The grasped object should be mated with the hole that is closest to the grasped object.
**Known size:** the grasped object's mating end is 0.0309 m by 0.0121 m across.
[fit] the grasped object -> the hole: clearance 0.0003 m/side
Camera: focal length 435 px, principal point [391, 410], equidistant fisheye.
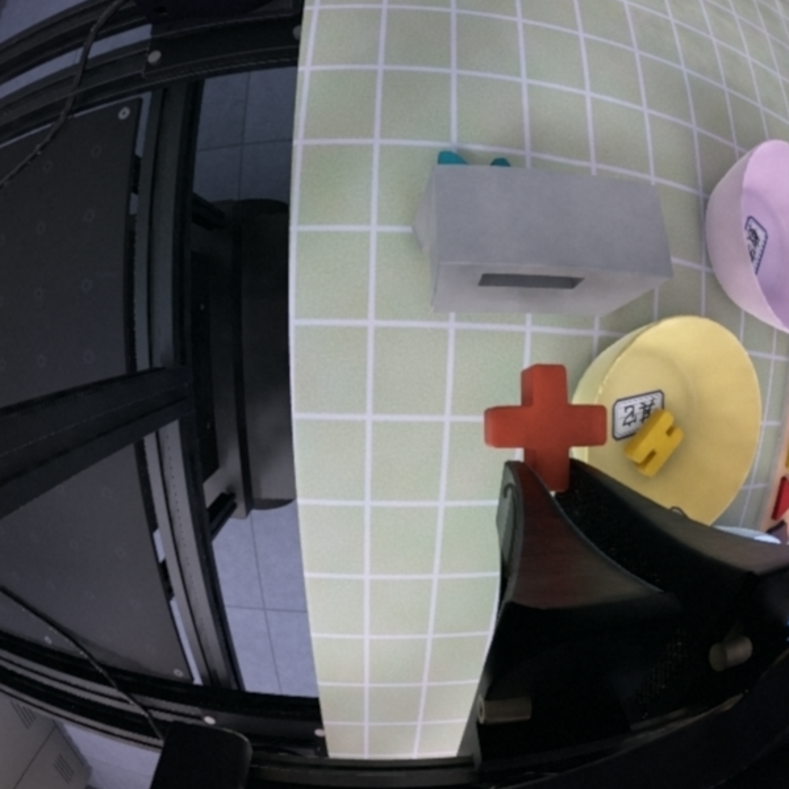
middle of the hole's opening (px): [530, 281]
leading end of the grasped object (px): [542, 366]
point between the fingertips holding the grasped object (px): [539, 487]
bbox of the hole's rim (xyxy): [477, 272, 586, 289]
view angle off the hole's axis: 72°
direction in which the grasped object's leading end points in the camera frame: [-0.02, -1.00, 0.04]
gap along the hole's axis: 27 mm
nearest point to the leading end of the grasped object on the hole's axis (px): [535, 370]
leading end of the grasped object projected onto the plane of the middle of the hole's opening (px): [536, 270]
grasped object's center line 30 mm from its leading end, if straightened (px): [543, 477]
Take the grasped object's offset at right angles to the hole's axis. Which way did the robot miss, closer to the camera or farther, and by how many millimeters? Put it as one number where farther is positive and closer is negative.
-10 mm
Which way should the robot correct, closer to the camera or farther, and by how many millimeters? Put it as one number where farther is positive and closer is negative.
+10 mm
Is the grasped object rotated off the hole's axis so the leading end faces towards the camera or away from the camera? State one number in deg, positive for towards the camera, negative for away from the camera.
-1
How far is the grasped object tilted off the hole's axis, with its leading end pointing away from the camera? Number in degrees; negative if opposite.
1
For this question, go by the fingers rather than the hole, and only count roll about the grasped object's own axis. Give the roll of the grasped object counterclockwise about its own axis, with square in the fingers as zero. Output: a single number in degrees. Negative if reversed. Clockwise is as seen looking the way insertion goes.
2
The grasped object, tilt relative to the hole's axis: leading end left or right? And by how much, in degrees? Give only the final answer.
left, 1°
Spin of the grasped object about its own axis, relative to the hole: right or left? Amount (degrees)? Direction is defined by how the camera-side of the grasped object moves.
right, 2°
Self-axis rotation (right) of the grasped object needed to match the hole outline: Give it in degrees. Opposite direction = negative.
-2
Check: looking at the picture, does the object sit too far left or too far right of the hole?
Too far right
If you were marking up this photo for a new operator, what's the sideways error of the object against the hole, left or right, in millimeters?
Right, 2 mm
